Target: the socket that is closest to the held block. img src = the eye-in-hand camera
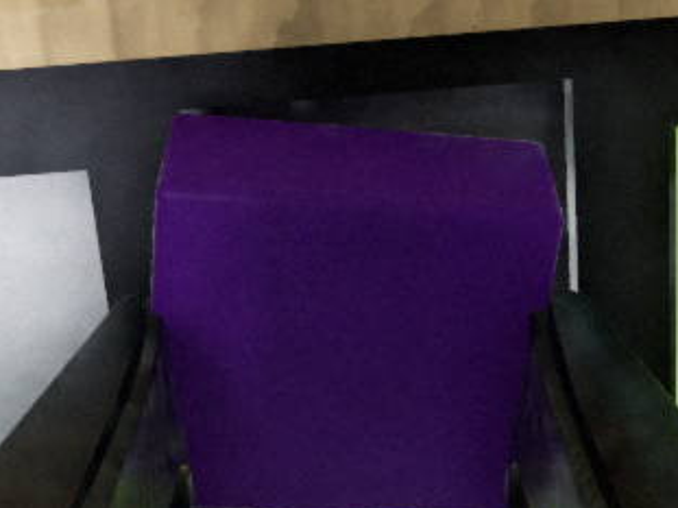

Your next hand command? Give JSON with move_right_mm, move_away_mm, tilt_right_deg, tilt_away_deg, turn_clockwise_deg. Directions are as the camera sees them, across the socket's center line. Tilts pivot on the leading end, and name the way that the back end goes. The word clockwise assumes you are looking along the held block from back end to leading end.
{"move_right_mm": 3.6, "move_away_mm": 0.6, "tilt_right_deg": 1, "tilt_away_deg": -6, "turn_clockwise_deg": -10}

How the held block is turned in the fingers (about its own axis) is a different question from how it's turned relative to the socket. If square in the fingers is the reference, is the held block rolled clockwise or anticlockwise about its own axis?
clockwise

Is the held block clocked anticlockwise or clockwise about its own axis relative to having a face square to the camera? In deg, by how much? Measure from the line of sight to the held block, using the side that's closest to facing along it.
clockwise, 6°

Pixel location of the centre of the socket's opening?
(389,271)

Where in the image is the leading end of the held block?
(343,279)

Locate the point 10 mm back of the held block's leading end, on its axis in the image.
(343,360)

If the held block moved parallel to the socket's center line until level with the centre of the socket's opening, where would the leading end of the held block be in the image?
(343,266)

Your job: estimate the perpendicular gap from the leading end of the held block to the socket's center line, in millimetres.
3.7 mm
